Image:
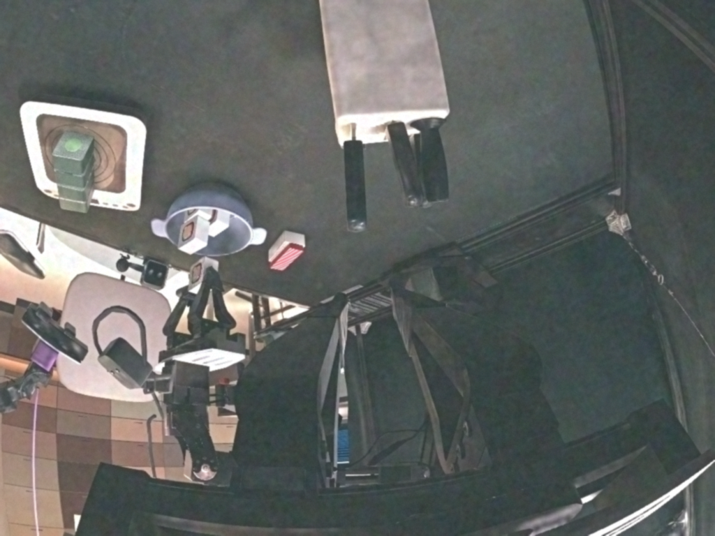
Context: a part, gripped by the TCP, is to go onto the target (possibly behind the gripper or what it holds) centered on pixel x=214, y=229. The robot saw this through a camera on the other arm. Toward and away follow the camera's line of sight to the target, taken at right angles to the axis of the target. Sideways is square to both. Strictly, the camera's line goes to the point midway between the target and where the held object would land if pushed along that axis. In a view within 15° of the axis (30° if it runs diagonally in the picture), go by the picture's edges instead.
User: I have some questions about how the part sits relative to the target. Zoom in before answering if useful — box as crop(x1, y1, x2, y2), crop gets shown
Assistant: crop(150, 200, 250, 300)
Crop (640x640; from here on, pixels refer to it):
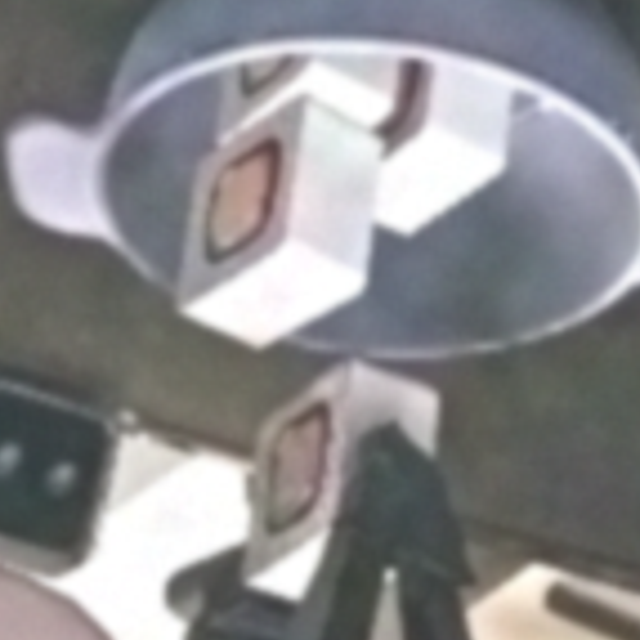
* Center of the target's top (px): (413, 186)
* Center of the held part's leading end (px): (348, 401)
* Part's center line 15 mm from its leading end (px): (342, 469)
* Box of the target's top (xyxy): [326, 130, 504, 238]
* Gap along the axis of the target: 49 mm
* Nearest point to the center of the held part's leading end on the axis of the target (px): (393, 391)
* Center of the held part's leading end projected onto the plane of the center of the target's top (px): (370, 197)
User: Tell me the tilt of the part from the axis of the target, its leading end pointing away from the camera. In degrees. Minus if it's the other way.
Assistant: 0
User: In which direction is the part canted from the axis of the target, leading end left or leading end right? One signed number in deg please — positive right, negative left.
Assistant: 1
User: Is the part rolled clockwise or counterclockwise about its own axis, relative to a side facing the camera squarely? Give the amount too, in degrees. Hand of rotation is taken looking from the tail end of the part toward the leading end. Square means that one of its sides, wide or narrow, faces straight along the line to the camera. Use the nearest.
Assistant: 29° clockwise
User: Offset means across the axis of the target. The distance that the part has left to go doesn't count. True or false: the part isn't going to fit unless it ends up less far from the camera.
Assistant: True
